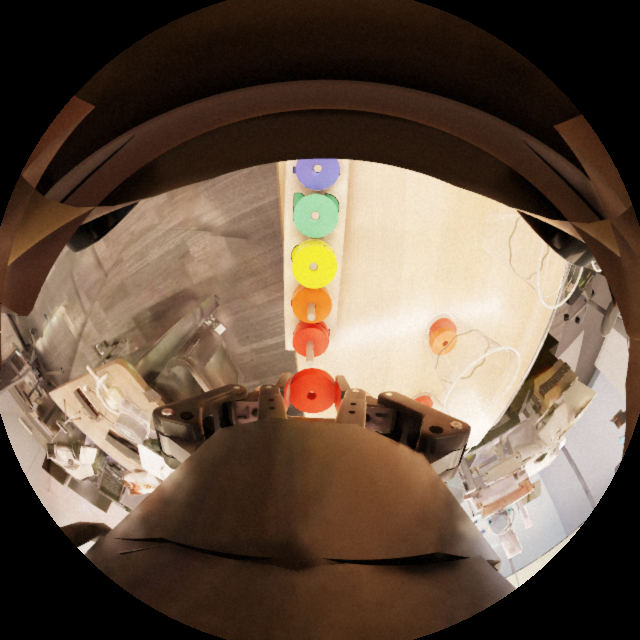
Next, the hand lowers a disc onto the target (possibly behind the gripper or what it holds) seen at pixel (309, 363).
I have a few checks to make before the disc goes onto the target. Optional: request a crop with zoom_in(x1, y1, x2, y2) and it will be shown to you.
zoom_in(260, 330, 360, 430)
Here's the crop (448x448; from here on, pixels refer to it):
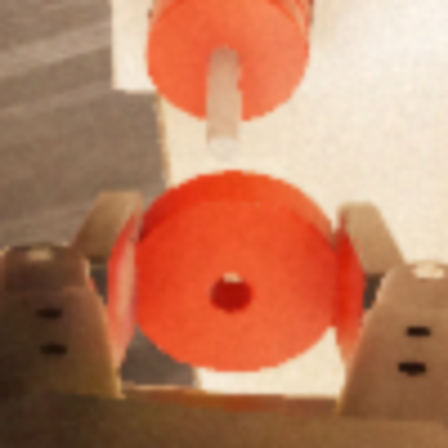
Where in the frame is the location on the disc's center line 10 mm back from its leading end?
(234, 291)
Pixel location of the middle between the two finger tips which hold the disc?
(235, 253)
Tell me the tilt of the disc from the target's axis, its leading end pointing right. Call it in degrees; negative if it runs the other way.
1
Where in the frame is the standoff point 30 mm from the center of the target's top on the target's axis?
(223, 256)
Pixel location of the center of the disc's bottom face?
(235, 258)
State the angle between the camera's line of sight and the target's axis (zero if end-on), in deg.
40°
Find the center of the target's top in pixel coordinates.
(223, 149)
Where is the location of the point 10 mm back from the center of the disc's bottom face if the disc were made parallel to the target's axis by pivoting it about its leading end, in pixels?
(236, 300)
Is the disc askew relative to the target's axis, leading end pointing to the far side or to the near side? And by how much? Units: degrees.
far side, 12°
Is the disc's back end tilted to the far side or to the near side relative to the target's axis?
near side
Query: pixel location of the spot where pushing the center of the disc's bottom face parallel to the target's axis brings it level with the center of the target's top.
(234, 147)
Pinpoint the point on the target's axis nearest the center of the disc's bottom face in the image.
(223, 260)
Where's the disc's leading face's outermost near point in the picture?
(235, 168)
